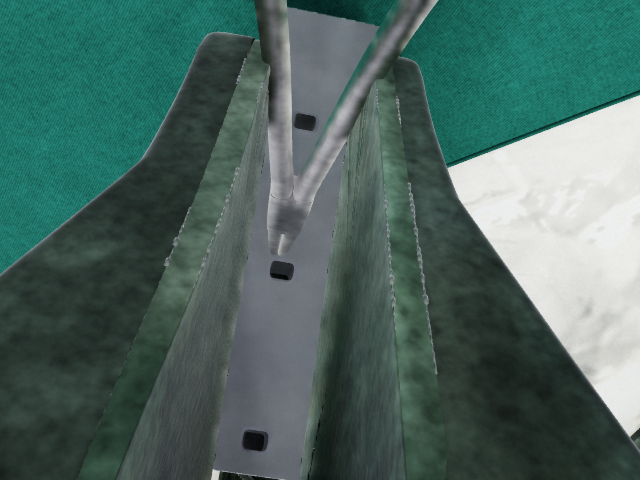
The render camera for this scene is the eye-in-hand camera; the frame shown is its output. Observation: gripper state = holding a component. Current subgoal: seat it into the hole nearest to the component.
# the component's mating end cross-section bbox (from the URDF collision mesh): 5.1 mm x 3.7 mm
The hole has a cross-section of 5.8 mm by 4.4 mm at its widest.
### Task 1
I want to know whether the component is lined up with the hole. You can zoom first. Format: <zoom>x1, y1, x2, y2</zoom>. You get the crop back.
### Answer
<zoom>220, 180, 360, 320</zoom>
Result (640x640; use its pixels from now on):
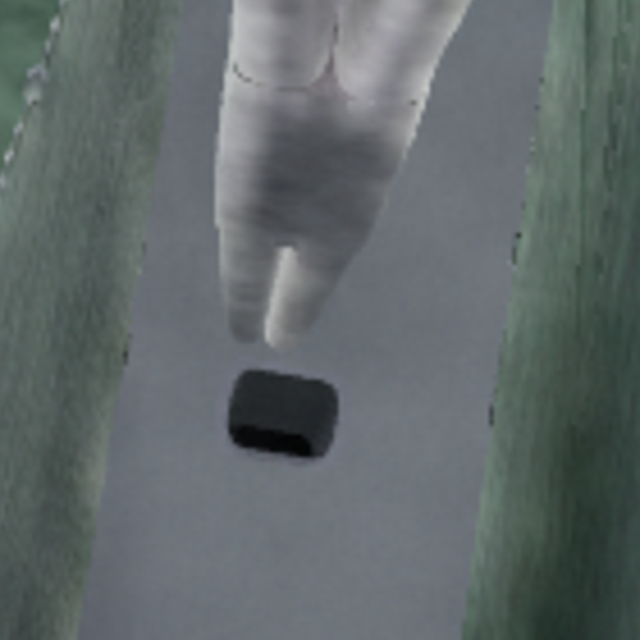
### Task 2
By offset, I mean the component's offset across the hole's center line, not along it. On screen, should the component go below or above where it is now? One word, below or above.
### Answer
above
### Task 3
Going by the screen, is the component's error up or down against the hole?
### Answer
The error is down on the screen.
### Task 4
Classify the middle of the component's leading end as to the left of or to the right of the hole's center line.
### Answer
Left
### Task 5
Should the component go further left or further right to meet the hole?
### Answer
right
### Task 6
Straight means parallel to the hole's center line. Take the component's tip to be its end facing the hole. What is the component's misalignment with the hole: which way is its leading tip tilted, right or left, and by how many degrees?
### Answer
Right, 2 degrees
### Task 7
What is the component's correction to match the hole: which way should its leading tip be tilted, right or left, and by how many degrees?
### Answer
Left, 2 degrees
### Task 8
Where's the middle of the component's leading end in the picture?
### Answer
(264, 327)
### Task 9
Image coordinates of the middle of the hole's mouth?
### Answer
(283, 413)
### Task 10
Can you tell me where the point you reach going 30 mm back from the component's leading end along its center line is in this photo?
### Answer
(320, 112)
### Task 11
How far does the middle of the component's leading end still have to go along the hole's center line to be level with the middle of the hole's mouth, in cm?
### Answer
2.71 cm
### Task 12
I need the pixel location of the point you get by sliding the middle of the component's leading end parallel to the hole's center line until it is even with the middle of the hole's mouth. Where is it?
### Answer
(214, 466)
